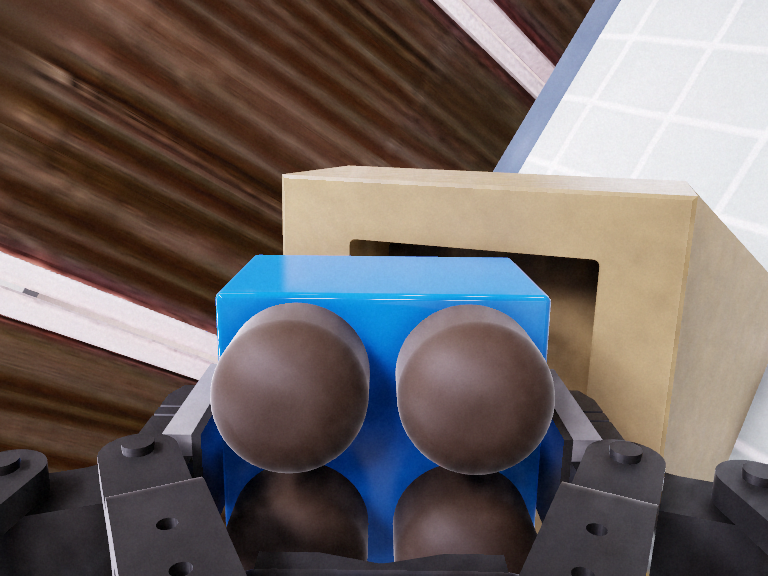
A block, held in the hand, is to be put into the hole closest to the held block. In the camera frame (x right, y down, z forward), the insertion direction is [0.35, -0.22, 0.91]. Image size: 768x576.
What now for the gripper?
Tilt the block's tail end 21° to the left, pivoting on its leading end. Shift the block 0.0166 m to the right. Then guide it straight in.
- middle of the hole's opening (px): (460, 368)
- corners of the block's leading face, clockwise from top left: (252, 254), (512, 257), (499, 491), (260, 489)
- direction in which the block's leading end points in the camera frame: [-0.01, -0.23, 0.97]
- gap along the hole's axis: 0.0139 m
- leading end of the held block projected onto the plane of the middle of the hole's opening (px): (399, 360)
